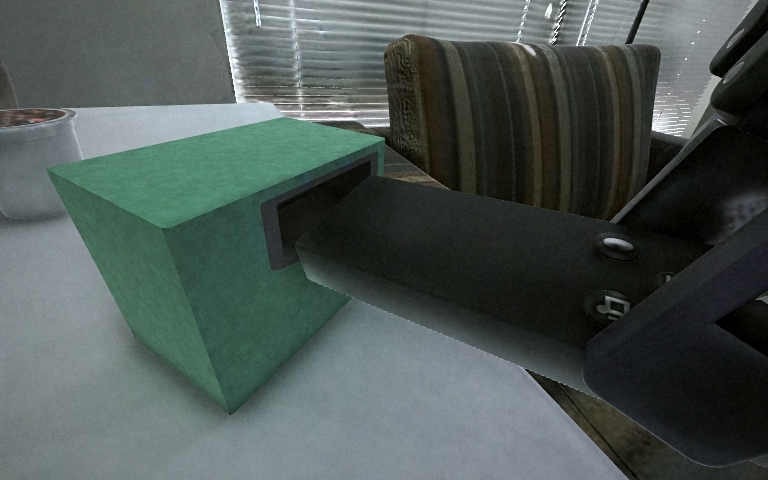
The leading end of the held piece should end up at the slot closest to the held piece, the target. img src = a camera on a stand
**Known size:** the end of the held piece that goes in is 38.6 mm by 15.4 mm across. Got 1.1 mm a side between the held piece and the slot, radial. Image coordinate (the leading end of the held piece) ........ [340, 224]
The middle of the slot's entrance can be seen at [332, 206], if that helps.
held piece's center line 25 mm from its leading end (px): [413, 246]
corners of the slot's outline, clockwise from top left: [276, 204], [370, 159], [369, 207], [284, 264]
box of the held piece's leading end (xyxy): [293, 174, 374, 277]
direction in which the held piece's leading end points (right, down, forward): [-0.86, -0.26, 0.43]
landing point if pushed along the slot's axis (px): [337, 223]
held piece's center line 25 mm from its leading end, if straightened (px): [412, 250]
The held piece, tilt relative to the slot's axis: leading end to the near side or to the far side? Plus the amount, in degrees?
1° to the far side
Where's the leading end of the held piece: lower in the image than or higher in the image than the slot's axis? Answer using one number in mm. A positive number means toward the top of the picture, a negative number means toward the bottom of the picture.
-4.3
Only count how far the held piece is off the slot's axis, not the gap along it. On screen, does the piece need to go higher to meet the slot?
Yes
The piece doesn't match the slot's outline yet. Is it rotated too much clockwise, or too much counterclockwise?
It's rotated too much counterclockwise.
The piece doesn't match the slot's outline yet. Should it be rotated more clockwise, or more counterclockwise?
It should be rotated more clockwise.
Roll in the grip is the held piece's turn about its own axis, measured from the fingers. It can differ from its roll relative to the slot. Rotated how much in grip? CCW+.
+12°
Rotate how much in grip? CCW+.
-12°
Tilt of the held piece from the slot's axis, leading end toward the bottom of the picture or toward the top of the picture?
down
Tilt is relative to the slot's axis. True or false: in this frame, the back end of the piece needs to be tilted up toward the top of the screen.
False
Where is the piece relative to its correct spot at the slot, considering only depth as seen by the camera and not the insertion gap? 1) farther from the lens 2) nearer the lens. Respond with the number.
1
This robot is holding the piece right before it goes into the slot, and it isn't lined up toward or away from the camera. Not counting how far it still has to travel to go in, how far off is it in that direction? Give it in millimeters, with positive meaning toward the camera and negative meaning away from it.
-5.7 mm
